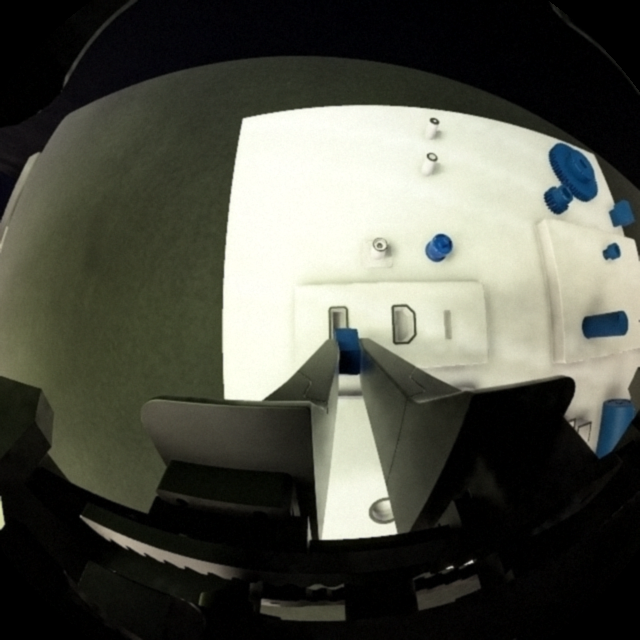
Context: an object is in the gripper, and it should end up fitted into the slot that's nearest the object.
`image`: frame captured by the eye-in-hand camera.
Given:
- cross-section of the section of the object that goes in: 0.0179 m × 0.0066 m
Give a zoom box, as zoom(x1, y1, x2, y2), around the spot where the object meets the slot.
zoom(270, 280, 400, 410)
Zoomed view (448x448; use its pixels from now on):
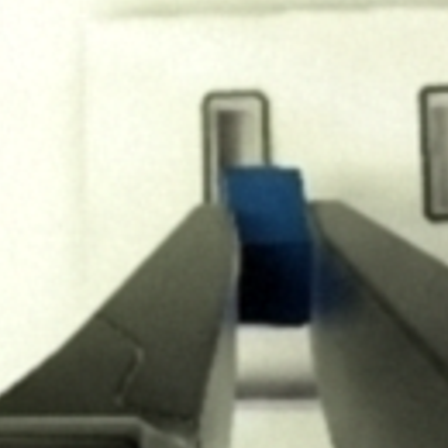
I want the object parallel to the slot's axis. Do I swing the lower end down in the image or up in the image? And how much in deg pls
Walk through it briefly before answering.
Lower end at (255, 229)
20 mm back along its center line: (268, 269)
If it were straight, that would be at (255, 230)
The difference has a component of 39.1 px down in the image
At about 8.57 px/mm, that's 39.1 / 8.57 = 4.6 mm
Its top leans asin(4.6 / 20) = 13° that way, so its lower end points up in the image
Answer: Down, 13°
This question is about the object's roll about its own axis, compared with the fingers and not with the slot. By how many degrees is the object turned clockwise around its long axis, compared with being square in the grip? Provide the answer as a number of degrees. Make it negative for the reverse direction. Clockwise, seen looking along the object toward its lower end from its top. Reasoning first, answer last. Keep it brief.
Across its lower end, its midline runs from (232, 230) to (279, 229)
Square in the fingers, that would run from (232, 230) to (279, 229)
So it's rolled about 0°
Answer: 0
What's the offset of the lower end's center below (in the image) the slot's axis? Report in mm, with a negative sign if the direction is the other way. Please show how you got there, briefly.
Lower end at (255, 229), slot at (236, 161)
Gap along the axis ≈ 22.4 mm
Pushed straight in, it lands at (256, 229)
Its miss has a component of 68.1 px down in the image
Scale that way ≈ 6.18 px/mm
Offset = 68.1 / 6.18 = 11.0 mm
Answer: 11.0
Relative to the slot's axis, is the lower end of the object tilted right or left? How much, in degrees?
Left, 4°
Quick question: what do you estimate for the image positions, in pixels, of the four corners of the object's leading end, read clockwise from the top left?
(231, 166), (279, 165), (279, 291), (232, 292)
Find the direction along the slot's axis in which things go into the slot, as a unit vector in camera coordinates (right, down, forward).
[0.09, 0.09, 0.99]
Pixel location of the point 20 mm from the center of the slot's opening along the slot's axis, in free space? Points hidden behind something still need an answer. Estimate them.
(233, 151)
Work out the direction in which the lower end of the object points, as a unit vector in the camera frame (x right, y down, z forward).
[0.02, -0.14, 0.99]
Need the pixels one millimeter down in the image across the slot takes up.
6.2
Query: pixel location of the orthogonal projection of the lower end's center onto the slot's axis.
(232, 150)
